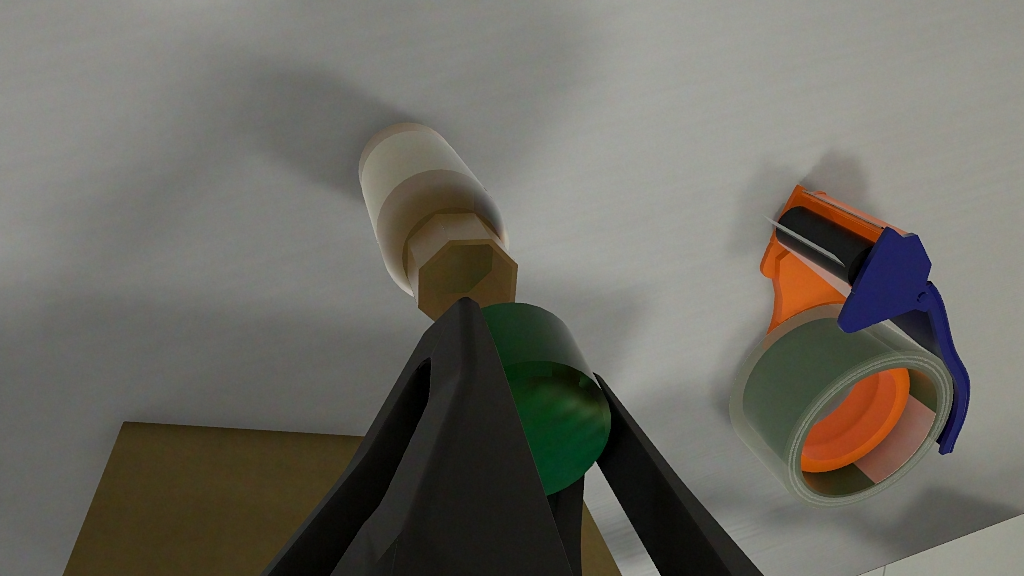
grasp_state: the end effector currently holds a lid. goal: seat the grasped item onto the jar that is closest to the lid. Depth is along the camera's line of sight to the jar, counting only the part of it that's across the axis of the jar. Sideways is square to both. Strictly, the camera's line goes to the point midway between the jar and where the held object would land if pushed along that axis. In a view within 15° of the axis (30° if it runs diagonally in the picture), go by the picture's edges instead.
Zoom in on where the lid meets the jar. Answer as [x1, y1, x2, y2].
[330, 170, 630, 470]
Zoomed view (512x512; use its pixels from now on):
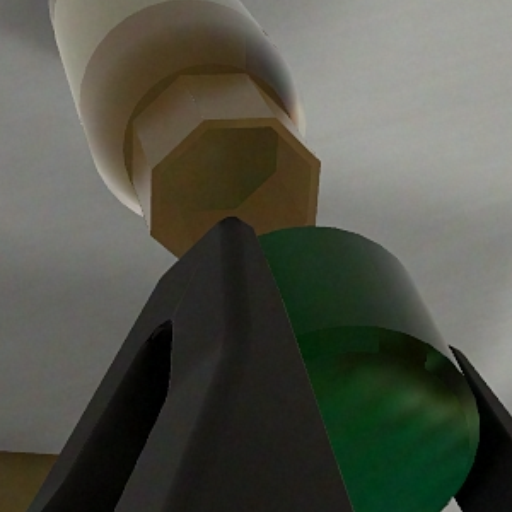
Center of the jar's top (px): [236, 199]
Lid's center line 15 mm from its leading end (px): [326, 414]
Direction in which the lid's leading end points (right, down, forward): [-0.19, -0.45, 0.87]
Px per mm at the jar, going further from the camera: 6.0
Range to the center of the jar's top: 16.2 cm
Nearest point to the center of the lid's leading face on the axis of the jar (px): [290, 311]
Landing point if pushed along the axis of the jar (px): [246, 224]
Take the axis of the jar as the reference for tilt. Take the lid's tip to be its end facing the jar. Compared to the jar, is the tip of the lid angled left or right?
Right.
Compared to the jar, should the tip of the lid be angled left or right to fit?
Left.
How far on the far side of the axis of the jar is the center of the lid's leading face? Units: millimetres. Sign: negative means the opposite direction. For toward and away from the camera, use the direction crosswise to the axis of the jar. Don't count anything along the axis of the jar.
4.5
